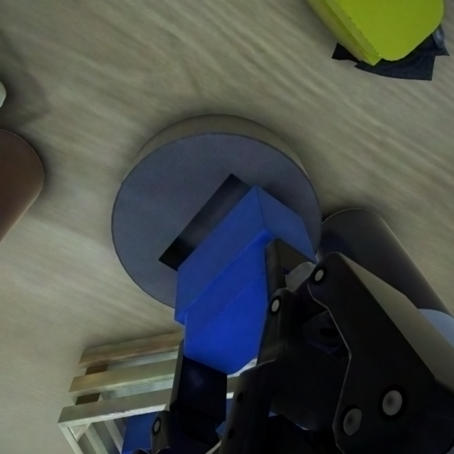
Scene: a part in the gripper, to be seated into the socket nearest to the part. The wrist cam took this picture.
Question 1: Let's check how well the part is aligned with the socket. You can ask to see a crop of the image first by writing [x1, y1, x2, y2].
[110, 100, 390, 380]
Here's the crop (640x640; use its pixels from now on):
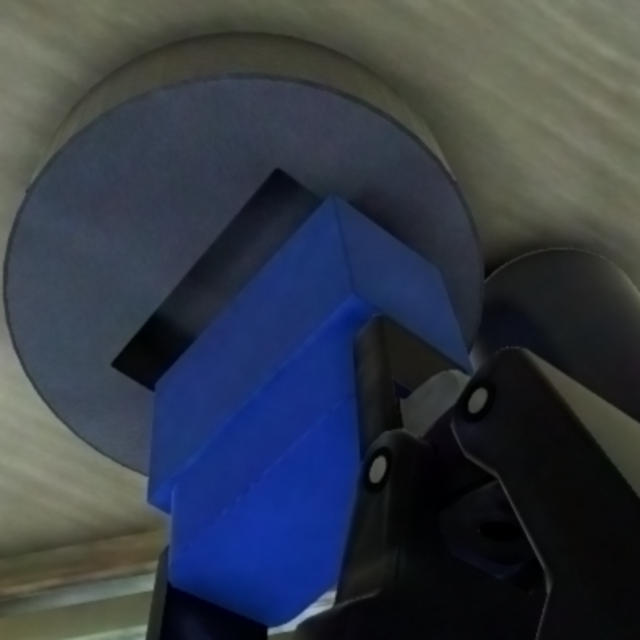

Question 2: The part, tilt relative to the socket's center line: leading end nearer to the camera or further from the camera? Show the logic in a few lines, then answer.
If it were straight, the part would be seen about 31° from end-on
It's seen about 35° from end-on
Its tail end leans 35 - 31 = 4° further from the camera, so its leading end points nearer to the camera
So: Nearer

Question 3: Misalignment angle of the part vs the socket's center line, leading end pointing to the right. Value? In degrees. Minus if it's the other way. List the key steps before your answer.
Leading end at (292, 329)
50 mm back along its center line: (311, 487)
If it were straight, that would be at (307, 473)
The difference has a component of 3.2 px to the right
At about 5.54 px/mm, that's 3.2 / 5.54 = 0.6 mm
Its tail end leans asin(0.6 / 50) = 1° that way, so its leading end points to the left
So: -1

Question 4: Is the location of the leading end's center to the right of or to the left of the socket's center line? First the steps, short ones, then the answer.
Leading end at (292, 329), socket at (245, 308)
Gap along the axis ≈ 11.1 mm
Pushed straight in, it lands at (290, 304)
Its miss has a component of 44.8 px to the right
Scale that way ≈ 4.3 px/mm
Offset = 44.8 / 4.3 = 10.4 mm
So: Right

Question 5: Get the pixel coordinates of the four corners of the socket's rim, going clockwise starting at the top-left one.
(277, 166), (389, 248), (218, 431), (109, 365)

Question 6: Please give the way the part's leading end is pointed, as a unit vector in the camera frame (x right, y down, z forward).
[-0.05, -0.54, 0.84]

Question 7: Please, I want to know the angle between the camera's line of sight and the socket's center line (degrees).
30
